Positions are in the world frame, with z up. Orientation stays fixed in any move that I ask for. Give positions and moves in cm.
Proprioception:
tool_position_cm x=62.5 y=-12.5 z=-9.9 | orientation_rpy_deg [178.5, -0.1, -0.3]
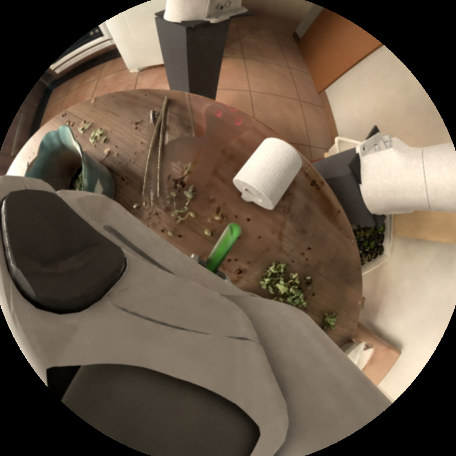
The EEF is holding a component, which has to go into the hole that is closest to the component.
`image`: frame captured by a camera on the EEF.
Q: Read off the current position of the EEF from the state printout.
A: x=62.5 y=-12.5 z=-9.9

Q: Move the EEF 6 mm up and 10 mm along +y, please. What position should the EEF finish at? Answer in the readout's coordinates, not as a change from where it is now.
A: x=62.5 y=-11.5 z=-9.3
